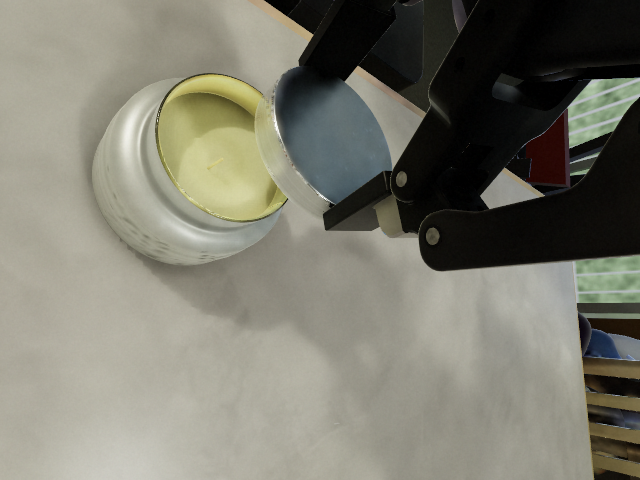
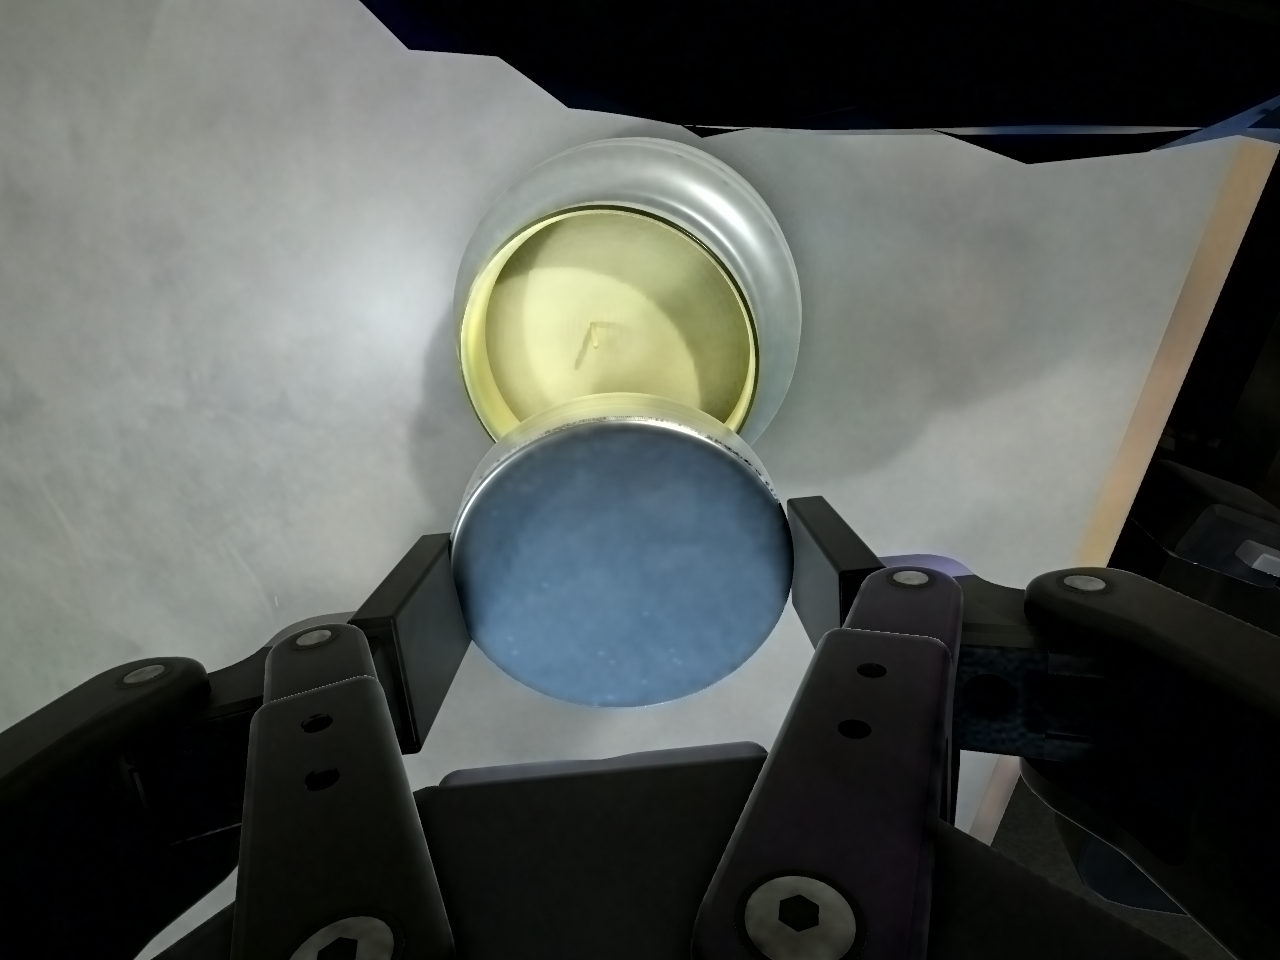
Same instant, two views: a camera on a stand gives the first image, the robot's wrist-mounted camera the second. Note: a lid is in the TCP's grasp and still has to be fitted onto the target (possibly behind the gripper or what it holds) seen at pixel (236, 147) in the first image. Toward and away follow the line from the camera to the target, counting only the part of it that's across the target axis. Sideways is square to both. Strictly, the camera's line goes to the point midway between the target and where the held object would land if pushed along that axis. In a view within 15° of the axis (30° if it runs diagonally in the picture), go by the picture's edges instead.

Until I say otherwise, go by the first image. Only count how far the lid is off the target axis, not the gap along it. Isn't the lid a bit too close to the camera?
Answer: No

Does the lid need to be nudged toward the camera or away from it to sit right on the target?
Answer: Toward it

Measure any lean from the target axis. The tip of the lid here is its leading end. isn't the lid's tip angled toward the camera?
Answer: yes

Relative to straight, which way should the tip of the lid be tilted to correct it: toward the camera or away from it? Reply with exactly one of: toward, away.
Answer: away

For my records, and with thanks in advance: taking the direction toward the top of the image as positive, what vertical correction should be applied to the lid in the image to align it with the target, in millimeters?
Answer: +19 mm

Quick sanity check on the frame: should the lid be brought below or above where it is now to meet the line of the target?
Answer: Above

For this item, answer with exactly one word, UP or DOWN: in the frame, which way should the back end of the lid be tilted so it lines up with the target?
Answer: DOWN

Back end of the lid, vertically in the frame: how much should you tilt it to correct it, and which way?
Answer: 6°, down
